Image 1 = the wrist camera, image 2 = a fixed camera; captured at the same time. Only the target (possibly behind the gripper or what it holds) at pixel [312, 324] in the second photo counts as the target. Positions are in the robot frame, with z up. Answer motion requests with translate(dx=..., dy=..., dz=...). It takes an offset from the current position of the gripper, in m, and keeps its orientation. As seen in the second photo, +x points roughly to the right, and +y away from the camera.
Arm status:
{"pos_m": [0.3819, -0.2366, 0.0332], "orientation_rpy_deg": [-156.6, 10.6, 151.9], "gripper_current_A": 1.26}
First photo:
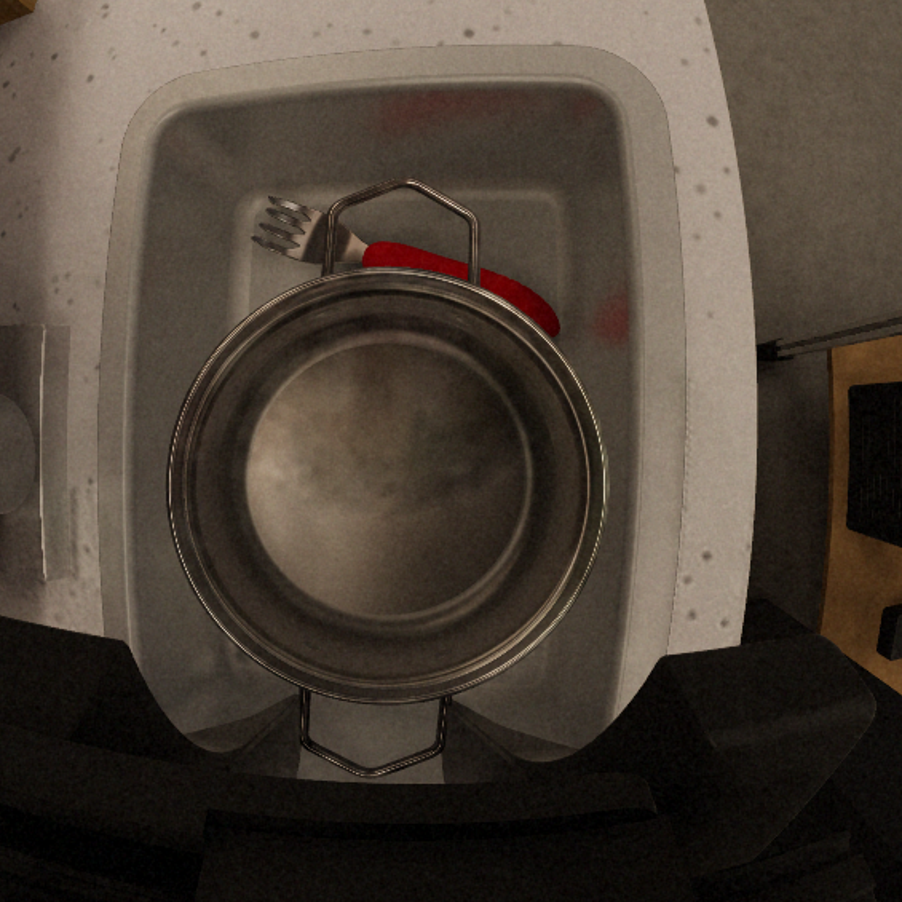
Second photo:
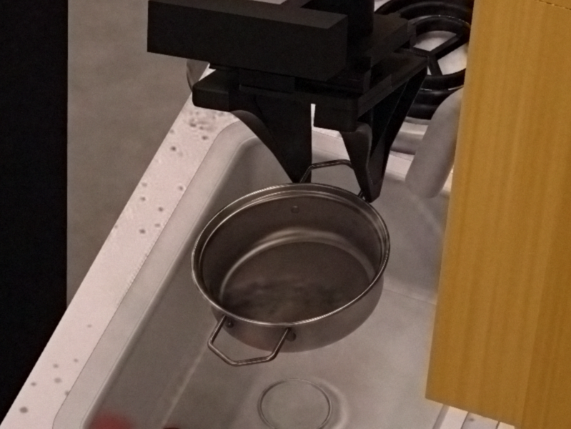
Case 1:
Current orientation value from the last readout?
[-156.6, 10.6, 151.9]

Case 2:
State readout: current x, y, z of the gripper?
[0.3819, -0.2366, 0.0332]

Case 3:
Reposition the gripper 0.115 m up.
translate(dx=0.0000, dy=0.0000, dz=0.1150)

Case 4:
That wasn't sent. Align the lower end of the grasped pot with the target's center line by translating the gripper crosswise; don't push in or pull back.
translate(dx=0.0071, dy=-0.0089, dz=0.0000)
